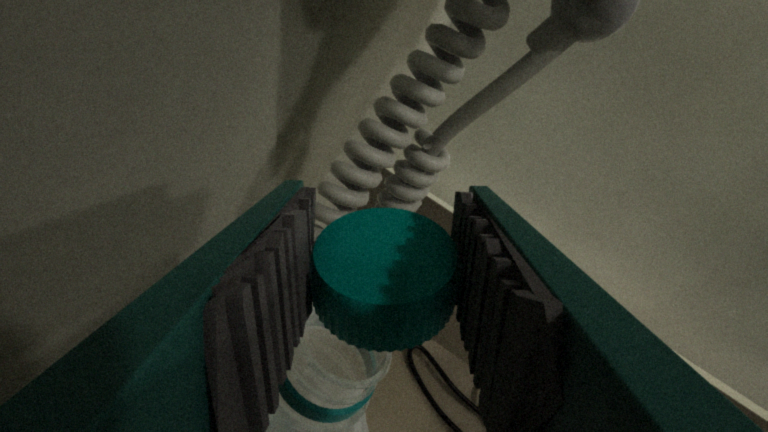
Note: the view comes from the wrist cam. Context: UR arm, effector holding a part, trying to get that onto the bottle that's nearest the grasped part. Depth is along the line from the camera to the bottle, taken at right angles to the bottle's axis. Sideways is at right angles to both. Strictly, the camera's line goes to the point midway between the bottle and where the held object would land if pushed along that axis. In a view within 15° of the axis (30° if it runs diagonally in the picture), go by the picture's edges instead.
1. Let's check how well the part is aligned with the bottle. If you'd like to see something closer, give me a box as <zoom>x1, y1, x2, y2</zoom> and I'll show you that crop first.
<zoom>220, 132, 520, 432</zoom>
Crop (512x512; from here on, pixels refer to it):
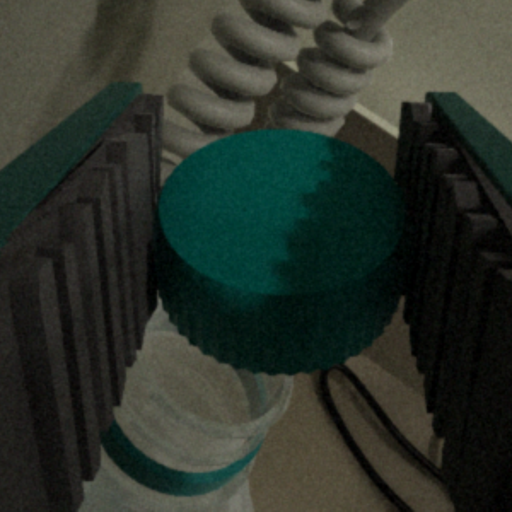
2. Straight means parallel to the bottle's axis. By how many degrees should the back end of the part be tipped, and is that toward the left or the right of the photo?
22°, toward the right.
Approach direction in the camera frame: [-0.47, 0.75, 0.47]
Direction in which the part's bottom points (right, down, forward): [-0.03, 0.81, 0.59]
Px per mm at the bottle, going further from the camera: 5.0
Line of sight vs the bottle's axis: 43°
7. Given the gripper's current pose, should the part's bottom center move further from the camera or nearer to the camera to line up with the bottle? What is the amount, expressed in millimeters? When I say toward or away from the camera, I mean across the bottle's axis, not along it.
3.2 mm further
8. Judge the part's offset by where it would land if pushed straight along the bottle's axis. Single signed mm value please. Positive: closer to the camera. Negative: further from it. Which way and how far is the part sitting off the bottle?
3.2
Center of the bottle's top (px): (217, 346)
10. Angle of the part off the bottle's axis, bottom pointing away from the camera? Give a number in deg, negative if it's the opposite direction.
16
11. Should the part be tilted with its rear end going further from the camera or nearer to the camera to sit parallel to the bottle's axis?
Further
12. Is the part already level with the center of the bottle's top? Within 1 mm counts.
No
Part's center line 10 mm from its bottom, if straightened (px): (318, 214)
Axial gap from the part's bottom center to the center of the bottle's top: 21.9 mm
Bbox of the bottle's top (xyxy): [130, 273, 296, 435]
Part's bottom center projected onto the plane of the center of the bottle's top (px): (210, 361)
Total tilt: 27°
